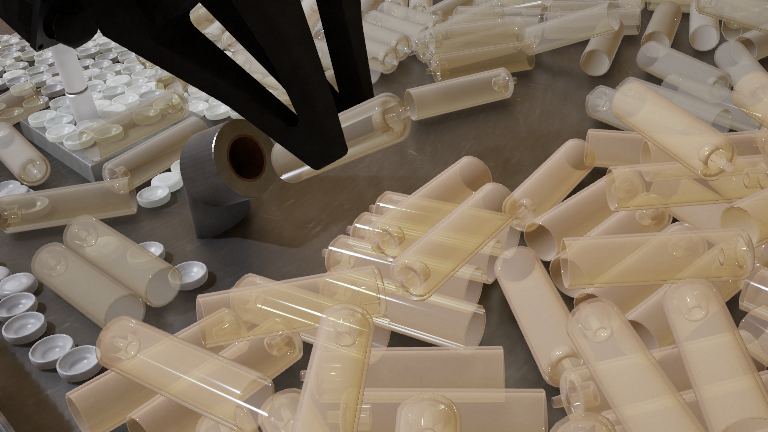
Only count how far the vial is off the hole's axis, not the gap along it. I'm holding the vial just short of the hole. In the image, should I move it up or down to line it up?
up

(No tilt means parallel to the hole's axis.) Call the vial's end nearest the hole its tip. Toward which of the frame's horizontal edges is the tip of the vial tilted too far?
Toward the bottom edge

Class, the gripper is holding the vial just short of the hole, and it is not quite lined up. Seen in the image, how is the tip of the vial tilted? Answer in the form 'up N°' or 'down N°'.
down 4°

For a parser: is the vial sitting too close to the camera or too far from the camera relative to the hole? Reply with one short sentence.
It is too close to the camera.
